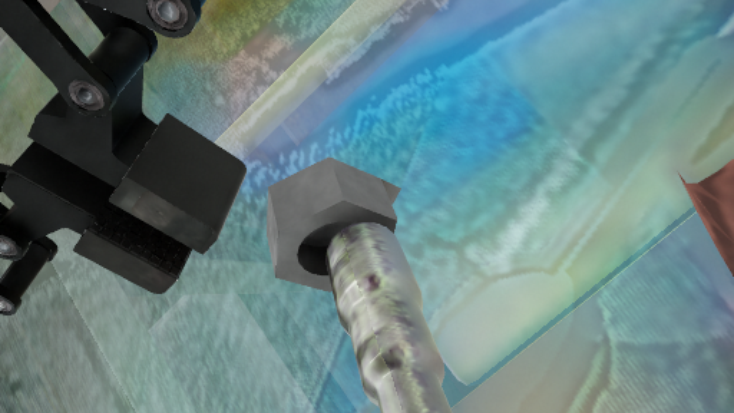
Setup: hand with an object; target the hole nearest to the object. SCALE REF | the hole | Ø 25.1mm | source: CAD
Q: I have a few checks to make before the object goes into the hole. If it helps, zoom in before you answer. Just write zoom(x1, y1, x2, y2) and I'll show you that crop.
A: zoom(230, 73, 570, 413)
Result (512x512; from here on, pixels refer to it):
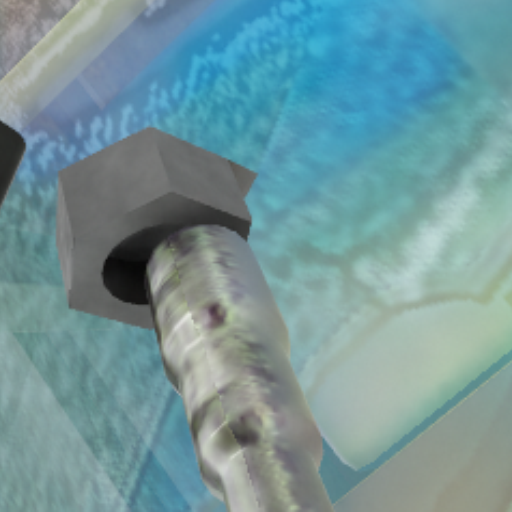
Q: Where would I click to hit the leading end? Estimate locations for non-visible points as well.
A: (200, 273)
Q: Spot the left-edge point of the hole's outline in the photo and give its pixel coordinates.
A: (103, 284)
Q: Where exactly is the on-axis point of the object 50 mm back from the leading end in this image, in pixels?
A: (252, 432)
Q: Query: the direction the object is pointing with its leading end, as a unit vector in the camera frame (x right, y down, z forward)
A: [-0.17, -0.45, 0.88]
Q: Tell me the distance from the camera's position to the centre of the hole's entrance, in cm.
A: 20.0 cm
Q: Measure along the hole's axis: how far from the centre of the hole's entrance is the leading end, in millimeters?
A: 5.5 mm
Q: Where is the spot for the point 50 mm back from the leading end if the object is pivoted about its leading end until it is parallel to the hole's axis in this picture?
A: (273, 486)
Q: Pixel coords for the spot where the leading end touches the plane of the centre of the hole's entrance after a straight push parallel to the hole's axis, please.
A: (194, 254)
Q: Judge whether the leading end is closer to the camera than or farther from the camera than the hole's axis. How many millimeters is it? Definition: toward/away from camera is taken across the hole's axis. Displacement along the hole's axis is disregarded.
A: closer, 0.1 mm
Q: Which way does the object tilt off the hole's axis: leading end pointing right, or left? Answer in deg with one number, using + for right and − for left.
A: 1
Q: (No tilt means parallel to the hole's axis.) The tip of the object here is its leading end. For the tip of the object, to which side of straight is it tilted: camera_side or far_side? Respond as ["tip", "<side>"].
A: ["tip", "far_side"]
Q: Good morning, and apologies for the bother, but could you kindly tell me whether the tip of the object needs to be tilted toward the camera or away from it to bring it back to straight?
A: Toward
